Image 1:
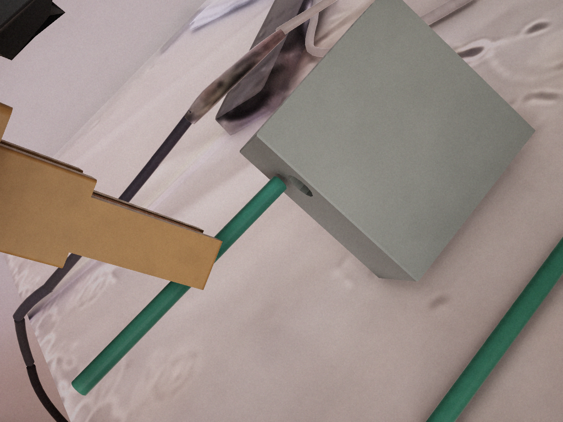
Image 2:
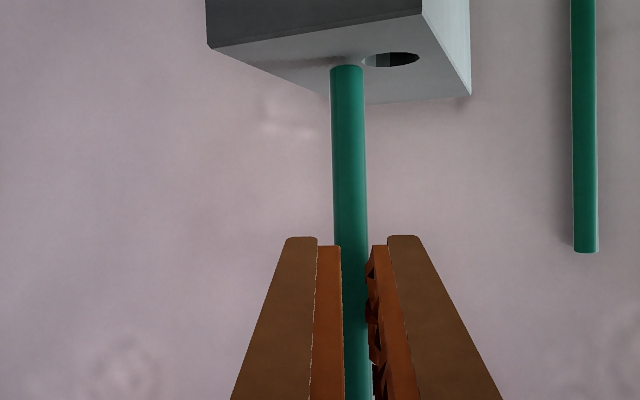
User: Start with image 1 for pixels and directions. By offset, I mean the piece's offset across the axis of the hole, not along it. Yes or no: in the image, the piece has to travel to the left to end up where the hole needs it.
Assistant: No
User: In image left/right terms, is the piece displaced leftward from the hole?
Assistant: Yes
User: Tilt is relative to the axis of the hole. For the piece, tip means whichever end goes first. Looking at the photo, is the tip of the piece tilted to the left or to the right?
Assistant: To the right.
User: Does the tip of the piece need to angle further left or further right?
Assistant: Further left
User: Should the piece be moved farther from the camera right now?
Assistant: No
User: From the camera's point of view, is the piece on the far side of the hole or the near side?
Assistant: The far side
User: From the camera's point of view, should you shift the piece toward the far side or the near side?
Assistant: The near side
